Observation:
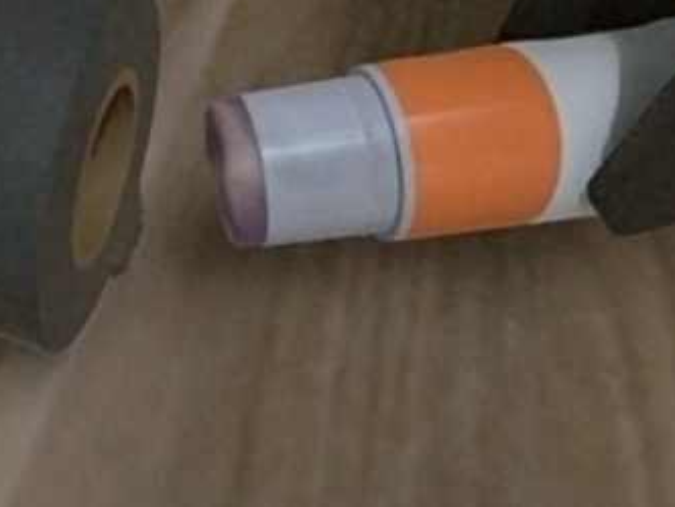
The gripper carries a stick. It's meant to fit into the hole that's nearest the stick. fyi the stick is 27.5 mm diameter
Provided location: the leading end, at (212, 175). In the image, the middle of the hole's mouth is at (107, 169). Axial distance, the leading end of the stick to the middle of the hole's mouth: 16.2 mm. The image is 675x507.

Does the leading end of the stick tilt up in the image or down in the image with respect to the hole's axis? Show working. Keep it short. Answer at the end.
Leading end at (212, 175)
50 mm back along its center line: (545, 128)
If it were straight, that would be at (576, 262)
The difference has a component of 129.5 px up in the image
At about 6.91 px/mm, that's 129.5 / 6.91 = 18.7 mm
Its back end leans asin(18.7 / 50) = 22° that way, so its leading end points down in the image
Final answer: Down
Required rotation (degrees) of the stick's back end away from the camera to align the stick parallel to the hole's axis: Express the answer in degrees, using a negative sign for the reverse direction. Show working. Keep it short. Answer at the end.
If it were straight, the stick would be seen about 84° from end-on
It's seen about 98° from end-on
Its back end leans 98 - 84 = 14° away from the camera, so its leading end points towards the camera
Final answer: -14
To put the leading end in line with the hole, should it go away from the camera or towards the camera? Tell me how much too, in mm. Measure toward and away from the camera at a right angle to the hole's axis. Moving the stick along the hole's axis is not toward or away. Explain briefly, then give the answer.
Leading end at (212, 175), hole at (107, 169)
Gap along the axis ≈ 16.2 mm
Pushed straight in, it lands at (114, 151)
Its miss has a component of 2.5 px away from the camera
Scale that way ≈ 1.33 px/mm
Offset = 2.5 / 1.33 = 1.9 mm
Final answer: 1.9 mm towards
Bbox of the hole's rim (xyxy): [78, 84, 133, 253]
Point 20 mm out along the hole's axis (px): (231, 199)
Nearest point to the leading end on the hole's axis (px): (206, 193)
